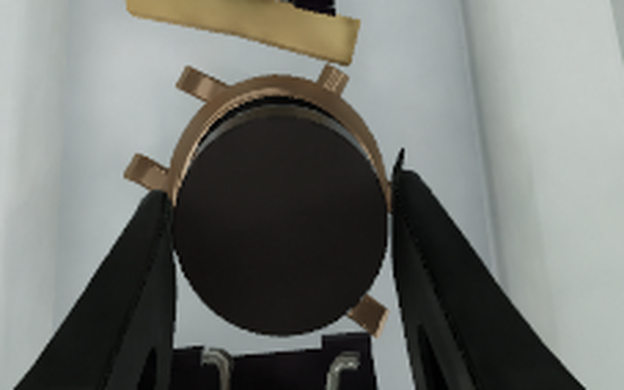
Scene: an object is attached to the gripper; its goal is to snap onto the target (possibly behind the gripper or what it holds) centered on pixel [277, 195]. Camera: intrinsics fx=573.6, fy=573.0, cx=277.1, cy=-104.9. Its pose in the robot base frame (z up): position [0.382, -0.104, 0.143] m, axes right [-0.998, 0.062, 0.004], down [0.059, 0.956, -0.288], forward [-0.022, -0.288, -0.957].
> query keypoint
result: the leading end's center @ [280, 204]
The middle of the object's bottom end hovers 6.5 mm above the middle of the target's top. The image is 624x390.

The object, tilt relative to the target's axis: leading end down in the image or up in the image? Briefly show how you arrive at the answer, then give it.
Leading end at [280, 204]
10 mm back along its center line: [280, 237]
If it were straight, that would be at [281, 219]
The difference has a component of 18.2 px down in the image
At about 7.35 px/mm, that's 18.2 / 7.35 = 2.5 mm
Its rear end leans asin(2.5 / 10) = 14° that way, so its leading end points up in the image
So: up
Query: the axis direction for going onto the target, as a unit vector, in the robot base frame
[0.00, 0.00, -1.00]
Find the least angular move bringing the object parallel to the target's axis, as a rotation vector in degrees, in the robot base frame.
[14, -1, 0]
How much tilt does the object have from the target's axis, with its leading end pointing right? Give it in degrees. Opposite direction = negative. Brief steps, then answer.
Leading end at [280, 204]
10 mm back along its center line: [280, 237]
If it were straight, that would be at [281, 219]
The difference has a component of 0.6 px left
At about 6.54 px/mm, that's 0.6 / 6.54 = 0.1 mm
Its rear end leans asin(0.1 / 10) = 1° that way, so its leading end points right
So: 1
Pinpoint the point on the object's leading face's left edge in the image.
[181, 204]
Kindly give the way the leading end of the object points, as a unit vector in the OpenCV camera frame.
[0.01, 0.04, 1.00]
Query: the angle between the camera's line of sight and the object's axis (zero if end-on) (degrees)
26°
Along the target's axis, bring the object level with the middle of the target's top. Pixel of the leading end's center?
[280, 196]
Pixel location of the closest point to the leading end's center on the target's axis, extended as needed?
[277, 204]
